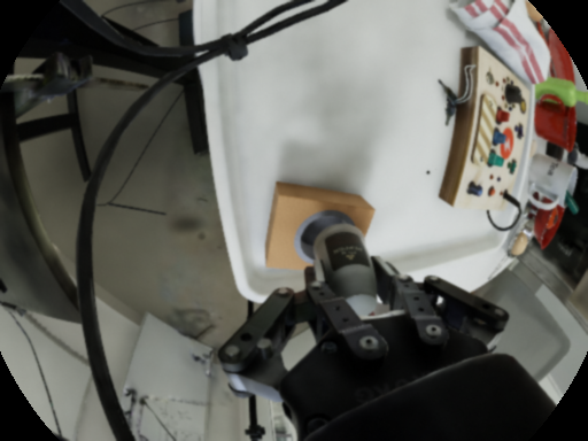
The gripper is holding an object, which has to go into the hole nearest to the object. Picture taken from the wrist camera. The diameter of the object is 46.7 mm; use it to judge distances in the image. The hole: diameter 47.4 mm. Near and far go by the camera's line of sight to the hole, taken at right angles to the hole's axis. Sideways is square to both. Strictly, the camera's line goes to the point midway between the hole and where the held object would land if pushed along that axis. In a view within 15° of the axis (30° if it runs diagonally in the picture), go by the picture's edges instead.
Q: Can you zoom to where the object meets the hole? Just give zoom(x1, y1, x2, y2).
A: zoom(260, 150, 420, 310)
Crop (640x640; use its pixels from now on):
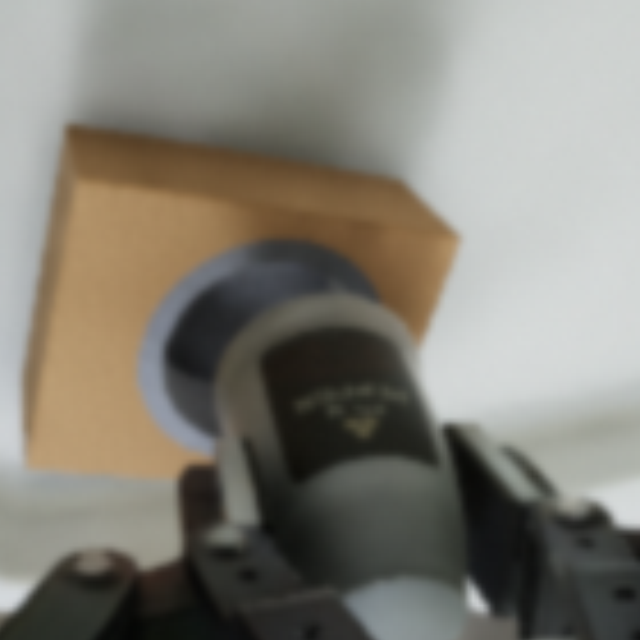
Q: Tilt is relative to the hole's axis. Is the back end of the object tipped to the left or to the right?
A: left
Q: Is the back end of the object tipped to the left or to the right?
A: left
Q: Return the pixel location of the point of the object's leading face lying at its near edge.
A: (277, 302)
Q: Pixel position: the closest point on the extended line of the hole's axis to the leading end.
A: (275, 377)
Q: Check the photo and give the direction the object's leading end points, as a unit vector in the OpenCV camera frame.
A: [0.00, -0.48, 0.88]
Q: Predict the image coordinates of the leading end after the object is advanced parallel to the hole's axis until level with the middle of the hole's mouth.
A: (307, 364)
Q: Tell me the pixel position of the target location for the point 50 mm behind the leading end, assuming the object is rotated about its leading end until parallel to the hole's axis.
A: (400, 538)
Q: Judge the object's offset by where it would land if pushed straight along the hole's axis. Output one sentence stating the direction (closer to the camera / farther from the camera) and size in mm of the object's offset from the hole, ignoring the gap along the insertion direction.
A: The object is 7.1 mm farther from the camera.
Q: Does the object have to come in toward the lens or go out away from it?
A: in
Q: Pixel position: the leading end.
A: (317, 383)
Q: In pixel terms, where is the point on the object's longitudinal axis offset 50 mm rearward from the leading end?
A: (363, 546)
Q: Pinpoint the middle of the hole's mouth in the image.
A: (265, 357)
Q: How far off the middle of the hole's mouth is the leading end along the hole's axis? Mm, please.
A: 8.1 mm
